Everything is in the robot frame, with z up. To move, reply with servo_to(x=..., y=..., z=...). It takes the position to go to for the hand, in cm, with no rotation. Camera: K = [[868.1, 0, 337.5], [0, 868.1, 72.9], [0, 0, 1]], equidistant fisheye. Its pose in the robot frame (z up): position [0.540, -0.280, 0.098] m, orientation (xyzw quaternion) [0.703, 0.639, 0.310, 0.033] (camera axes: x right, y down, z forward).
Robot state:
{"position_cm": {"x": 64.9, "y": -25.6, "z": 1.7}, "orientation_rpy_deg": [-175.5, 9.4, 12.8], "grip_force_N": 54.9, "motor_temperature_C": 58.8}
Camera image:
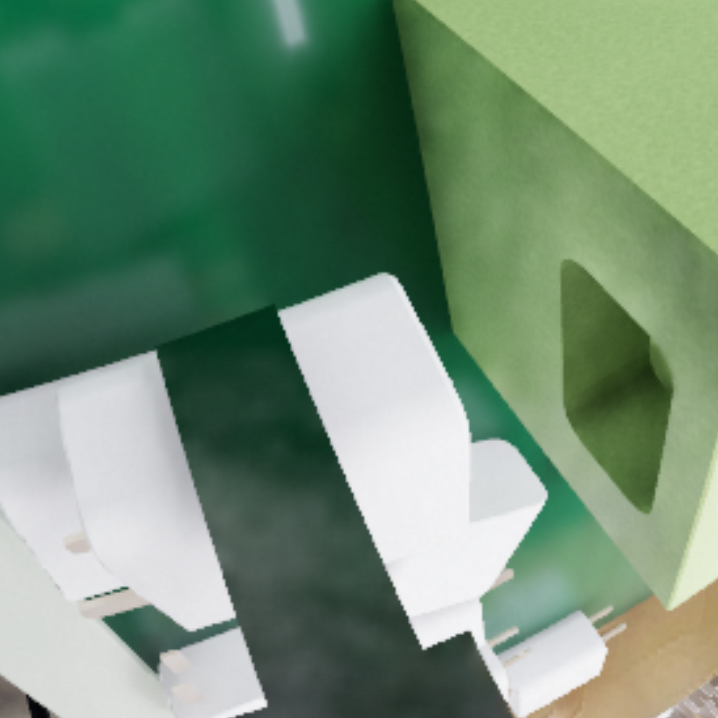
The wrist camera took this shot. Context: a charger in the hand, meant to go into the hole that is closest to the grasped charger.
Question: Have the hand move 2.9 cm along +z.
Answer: servo_to(x=64.9, y=-25.6, z=4.6)

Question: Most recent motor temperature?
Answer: 58.8 C
